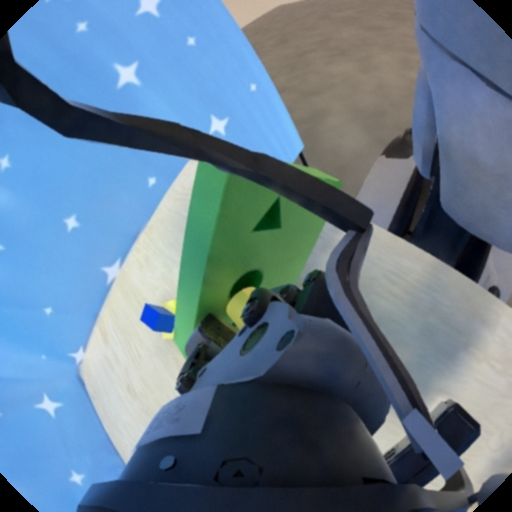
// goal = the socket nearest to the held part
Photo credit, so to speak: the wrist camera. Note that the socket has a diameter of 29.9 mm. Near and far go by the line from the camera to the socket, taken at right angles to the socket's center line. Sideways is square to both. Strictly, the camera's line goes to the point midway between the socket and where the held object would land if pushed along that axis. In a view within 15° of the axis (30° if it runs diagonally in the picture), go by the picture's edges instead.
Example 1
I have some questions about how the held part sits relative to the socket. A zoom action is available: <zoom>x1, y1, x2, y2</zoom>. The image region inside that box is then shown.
<zoom>190, 250, 290, 350</zoom>
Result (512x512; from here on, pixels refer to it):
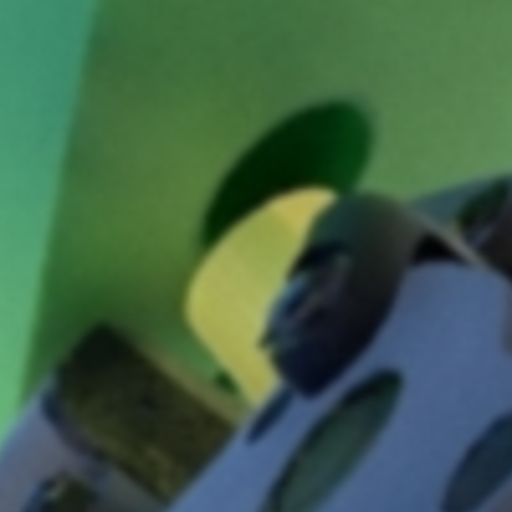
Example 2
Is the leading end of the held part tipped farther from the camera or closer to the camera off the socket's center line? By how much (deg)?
1° farther
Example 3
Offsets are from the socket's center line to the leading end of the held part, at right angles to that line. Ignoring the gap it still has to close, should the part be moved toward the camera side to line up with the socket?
Yes
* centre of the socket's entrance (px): (289, 189)
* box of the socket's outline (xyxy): [202, 102, 371, 269]
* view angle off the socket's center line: 61°
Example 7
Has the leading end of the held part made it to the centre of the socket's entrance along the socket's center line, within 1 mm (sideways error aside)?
yes
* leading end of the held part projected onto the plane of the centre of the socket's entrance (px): (264, 262)
